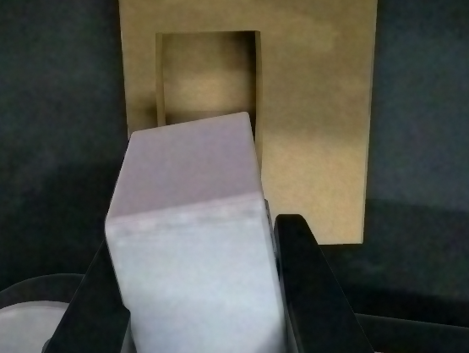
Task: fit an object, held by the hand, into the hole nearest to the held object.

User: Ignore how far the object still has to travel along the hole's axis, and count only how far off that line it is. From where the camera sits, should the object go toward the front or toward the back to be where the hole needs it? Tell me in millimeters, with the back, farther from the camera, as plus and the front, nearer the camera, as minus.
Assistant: -9 mm

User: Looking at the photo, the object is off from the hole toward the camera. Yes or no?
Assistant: No

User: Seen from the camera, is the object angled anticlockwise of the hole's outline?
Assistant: Yes

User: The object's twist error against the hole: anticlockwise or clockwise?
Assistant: The twist error is anticlockwise.

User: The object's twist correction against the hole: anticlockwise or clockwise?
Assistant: The twist correction is clockwise.
